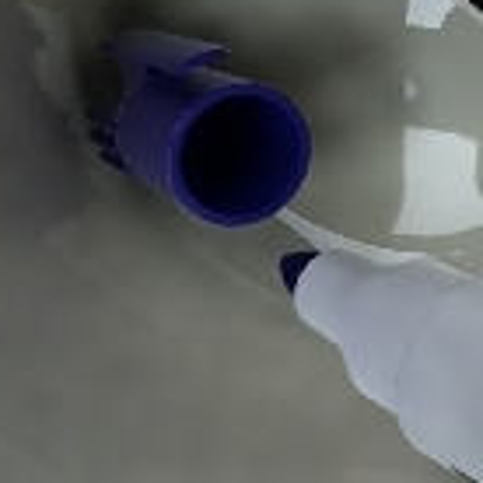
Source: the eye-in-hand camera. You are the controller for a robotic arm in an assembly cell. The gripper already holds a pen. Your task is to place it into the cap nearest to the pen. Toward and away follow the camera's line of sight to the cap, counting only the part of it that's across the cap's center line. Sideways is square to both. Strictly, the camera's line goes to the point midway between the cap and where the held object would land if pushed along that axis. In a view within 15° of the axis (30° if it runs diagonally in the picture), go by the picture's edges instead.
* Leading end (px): (285, 262)
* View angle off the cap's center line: 19.9°

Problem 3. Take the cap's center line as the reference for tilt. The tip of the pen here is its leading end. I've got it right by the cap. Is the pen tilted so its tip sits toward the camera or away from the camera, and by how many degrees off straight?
Tip toward the camera, 14.1°

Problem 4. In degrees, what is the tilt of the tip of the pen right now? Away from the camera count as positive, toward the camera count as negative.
-14.1°
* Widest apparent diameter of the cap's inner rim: 126 px
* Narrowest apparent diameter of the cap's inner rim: 115 px
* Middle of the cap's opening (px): (241, 155)
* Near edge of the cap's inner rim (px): (189, 126)
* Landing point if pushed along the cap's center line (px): (204, 214)
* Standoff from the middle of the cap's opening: 26 mm
